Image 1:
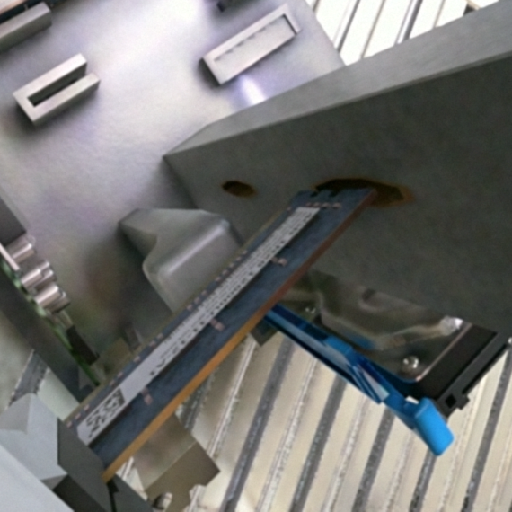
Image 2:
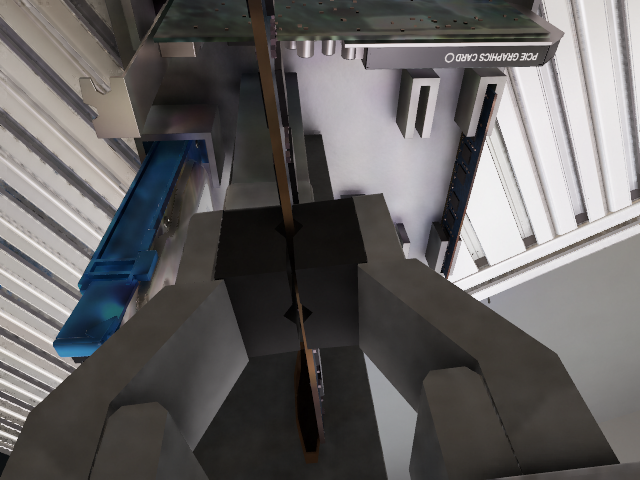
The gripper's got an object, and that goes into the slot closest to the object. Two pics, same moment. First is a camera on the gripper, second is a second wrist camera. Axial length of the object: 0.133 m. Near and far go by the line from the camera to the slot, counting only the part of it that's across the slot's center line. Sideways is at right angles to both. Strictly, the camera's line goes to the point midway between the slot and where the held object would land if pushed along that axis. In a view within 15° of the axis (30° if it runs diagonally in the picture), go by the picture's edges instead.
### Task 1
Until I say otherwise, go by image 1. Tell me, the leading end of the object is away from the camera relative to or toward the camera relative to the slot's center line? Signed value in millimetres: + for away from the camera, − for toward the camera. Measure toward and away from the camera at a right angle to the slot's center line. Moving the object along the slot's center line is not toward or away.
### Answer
-2.3
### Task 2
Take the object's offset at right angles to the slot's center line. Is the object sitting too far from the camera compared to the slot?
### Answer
No
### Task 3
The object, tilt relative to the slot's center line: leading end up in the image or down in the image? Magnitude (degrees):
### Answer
5° up
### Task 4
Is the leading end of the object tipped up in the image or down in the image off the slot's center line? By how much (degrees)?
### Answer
5° up
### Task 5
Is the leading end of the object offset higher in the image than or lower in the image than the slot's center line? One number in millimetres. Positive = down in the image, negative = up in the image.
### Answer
-2.4
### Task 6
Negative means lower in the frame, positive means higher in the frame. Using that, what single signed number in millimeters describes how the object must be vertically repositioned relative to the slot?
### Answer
-2.4 mm
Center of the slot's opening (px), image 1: [353, 191]
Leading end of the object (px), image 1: [333, 192]
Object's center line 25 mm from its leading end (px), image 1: [246, 280]
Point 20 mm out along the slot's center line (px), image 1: [280, 251]
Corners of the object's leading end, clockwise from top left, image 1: [298, 190], [375, 188], [379, 193], [302, 195]
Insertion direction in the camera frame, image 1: [0.76, -0.57, 0.31]
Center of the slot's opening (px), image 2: [307, 395]
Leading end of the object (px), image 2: [318, 391]
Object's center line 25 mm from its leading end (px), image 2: [311, 340]
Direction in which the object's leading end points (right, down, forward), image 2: [0.07, 0.74, 0.67]
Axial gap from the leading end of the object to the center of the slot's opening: 4.3 mm
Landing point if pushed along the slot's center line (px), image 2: [318, 399]
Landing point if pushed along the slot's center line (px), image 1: [349, 179]
